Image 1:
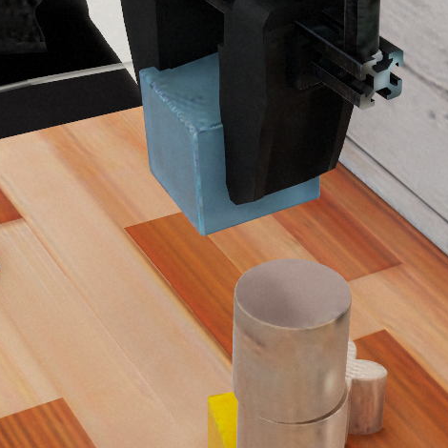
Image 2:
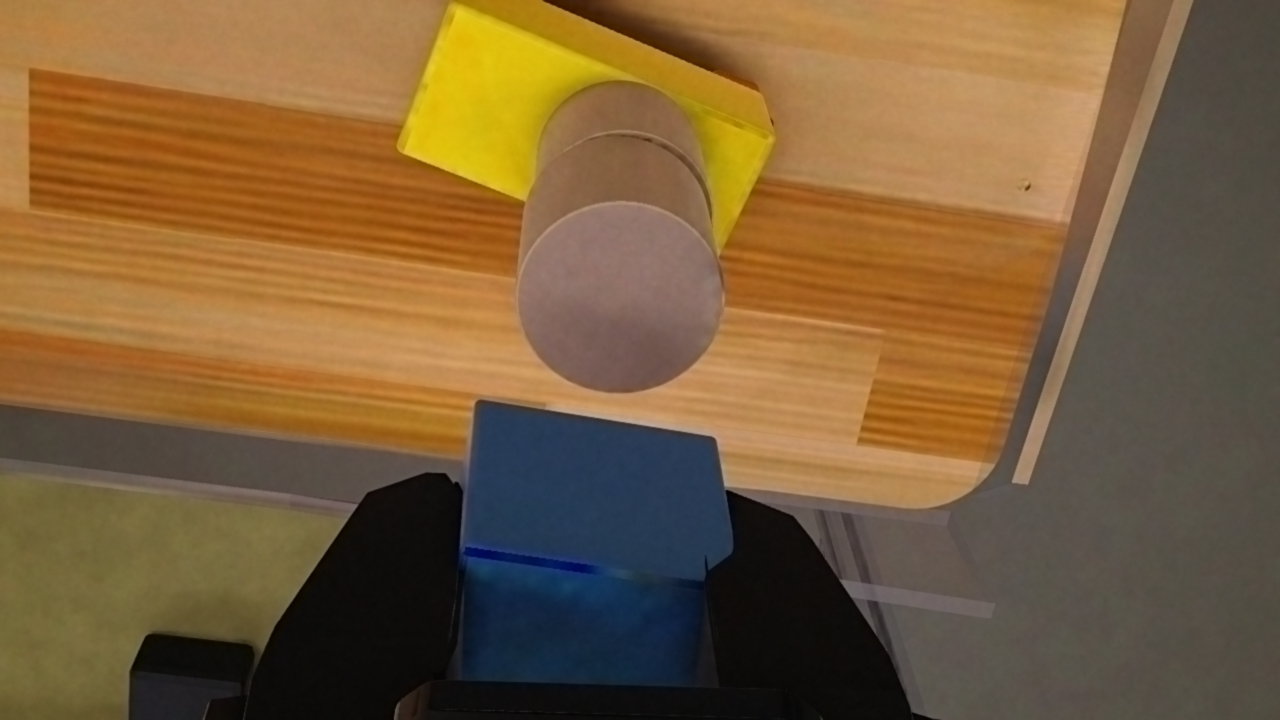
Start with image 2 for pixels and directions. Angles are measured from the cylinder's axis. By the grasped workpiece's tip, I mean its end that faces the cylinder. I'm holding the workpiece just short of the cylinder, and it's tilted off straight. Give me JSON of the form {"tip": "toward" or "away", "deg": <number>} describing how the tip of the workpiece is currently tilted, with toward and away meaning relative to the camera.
{"tip": "toward", "deg": 5}
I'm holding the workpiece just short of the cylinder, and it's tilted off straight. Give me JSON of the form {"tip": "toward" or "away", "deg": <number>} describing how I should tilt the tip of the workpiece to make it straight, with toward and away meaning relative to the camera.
{"tip": "away", "deg": 5}
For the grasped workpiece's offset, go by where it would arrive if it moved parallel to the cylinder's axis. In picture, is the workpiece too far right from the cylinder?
No
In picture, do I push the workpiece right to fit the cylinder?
Yes
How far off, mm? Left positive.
6.8 mm
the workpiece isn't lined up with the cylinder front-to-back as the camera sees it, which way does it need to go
forward, toward the camera
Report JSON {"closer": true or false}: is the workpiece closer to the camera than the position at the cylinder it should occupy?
{"closer": false}
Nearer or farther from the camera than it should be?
farther
